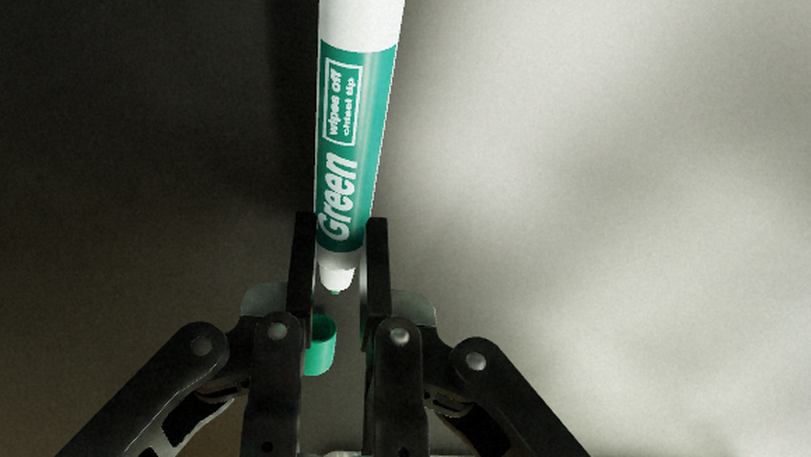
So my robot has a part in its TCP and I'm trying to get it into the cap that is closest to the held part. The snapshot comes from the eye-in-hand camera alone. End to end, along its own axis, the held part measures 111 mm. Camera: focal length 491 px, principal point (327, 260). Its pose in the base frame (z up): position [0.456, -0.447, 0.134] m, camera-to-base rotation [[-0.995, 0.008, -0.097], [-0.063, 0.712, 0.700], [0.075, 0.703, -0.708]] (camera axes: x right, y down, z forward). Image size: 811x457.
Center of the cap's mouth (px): (317, 327)
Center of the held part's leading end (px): (334, 291)
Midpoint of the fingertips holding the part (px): (339, 233)
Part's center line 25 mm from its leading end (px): (339, 244)
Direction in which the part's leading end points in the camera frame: [-0.05, 0.67, 0.74]
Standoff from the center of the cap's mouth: 26.7 mm
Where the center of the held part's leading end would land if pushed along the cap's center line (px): (330, 335)
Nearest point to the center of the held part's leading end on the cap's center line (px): (320, 283)
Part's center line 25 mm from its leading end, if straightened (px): (340, 241)
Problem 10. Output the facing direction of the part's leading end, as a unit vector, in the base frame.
[-0.02, 1.00, -0.06]
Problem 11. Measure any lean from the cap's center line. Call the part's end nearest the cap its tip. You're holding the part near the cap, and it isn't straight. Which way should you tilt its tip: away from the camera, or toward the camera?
toward
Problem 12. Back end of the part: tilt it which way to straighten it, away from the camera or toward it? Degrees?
Away from the camera, 4°
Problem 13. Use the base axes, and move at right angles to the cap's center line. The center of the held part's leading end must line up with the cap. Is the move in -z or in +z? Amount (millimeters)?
3.9 mm -z
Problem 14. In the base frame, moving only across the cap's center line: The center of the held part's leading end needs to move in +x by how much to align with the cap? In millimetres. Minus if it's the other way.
+5.1
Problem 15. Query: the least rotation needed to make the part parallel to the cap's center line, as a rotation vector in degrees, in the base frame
[3, 0, -1]
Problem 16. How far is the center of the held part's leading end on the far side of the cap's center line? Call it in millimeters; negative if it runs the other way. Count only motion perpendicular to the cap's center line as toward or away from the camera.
-3.2
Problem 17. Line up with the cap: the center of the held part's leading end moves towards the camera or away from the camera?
Away
